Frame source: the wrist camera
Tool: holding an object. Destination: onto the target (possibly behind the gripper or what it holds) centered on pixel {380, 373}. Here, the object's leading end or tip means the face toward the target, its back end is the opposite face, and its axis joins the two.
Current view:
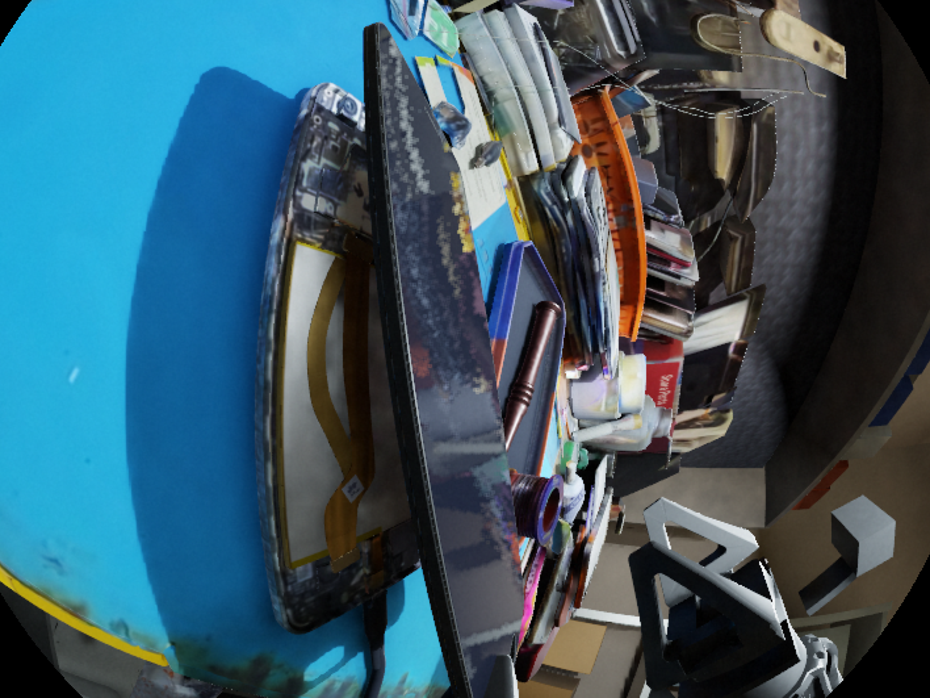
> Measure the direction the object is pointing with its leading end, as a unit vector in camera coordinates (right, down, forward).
[-0.96, 0.17, 0.22]
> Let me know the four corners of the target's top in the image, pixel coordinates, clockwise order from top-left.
(319, 70), (460, 175), (440, 561), (289, 651)
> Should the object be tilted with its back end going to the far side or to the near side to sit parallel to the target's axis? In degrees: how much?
Near side, 16°
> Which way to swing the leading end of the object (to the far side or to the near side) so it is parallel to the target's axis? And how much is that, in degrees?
Far side, 16°
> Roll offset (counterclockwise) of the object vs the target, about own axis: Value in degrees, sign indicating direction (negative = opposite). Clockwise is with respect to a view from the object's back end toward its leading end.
3
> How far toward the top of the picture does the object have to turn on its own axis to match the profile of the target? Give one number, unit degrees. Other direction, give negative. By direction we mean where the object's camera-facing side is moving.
3
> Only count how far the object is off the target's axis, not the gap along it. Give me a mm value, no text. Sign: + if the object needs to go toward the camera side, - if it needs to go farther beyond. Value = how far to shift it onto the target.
-8.1
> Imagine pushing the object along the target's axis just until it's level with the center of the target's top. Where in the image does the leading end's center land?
(357, 397)
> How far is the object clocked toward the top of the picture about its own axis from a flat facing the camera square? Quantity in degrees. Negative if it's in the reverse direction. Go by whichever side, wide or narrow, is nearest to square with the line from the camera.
-7
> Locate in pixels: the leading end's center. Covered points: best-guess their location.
(460, 413)
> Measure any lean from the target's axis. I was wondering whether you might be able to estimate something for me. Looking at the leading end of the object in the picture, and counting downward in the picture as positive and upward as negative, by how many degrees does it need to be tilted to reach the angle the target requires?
-13°
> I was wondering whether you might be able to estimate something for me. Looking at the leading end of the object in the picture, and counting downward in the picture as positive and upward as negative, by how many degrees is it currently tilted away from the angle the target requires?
+13°
